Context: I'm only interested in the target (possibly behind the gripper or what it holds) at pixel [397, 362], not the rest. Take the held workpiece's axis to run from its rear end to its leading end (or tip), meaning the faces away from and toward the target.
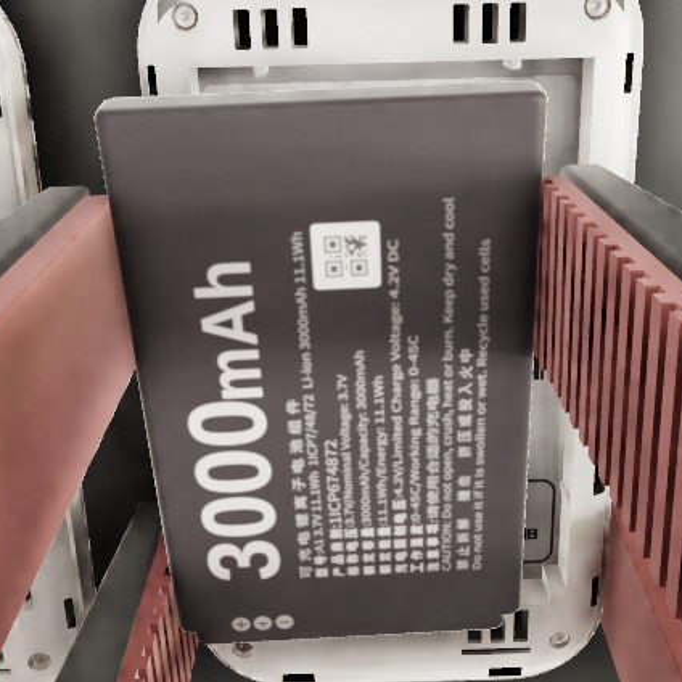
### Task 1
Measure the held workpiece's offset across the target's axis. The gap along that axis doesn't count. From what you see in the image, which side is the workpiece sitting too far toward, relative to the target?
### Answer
The left
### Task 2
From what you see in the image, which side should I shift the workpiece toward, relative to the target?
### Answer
The right
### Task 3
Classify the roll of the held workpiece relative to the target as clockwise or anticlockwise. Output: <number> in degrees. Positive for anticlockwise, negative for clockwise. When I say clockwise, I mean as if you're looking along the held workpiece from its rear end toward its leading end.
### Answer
+1
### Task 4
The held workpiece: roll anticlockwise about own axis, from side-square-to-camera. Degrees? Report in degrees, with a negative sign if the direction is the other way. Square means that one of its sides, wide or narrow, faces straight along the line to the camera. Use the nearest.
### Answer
+1
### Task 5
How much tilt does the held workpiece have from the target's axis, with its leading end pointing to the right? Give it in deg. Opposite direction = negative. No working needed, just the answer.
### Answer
-1
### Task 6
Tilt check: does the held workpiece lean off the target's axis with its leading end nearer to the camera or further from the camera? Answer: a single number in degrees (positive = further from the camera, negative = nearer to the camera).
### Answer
-8
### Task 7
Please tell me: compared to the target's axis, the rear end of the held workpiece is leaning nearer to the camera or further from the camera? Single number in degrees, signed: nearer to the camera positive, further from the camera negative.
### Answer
-8
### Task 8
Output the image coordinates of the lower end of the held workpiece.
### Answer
[337, 384]
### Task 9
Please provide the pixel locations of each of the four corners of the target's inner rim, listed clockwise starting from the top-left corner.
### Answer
[185, 65], [597, 53], [567, 602], [233, 613]
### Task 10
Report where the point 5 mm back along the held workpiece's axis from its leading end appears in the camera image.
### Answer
[338, 403]
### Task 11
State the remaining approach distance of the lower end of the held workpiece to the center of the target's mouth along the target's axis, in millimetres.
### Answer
6.8 mm
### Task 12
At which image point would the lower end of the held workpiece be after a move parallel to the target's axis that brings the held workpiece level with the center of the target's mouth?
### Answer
[338, 365]
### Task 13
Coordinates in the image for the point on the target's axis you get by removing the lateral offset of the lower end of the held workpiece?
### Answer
[399, 380]
